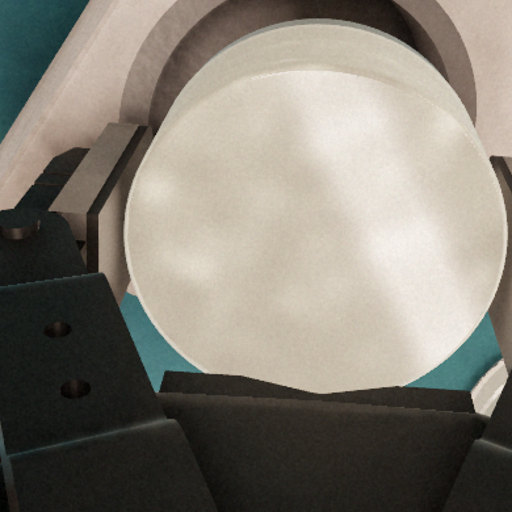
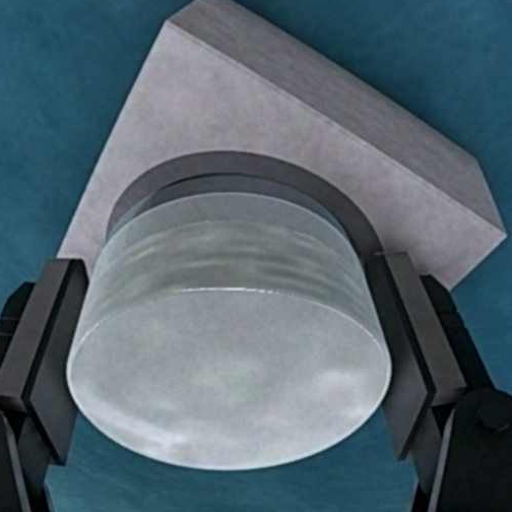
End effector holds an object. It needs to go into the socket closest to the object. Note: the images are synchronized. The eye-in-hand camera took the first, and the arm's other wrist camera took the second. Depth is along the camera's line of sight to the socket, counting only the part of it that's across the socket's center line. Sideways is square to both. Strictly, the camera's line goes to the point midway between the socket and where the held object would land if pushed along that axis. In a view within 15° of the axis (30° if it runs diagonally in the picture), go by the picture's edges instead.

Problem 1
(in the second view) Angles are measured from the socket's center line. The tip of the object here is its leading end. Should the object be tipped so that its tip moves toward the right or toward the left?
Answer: Its tip should move toward the right.
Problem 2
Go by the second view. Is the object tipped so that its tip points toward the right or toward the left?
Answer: Its tip points toward the left.
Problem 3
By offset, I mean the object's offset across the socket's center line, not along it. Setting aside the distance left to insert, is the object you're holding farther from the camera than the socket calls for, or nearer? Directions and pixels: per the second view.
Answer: Nearer
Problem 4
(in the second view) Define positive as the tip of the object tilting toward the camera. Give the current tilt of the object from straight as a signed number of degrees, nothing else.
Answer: -3
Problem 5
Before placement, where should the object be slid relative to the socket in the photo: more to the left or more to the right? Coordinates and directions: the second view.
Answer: It should be slid more to the right.
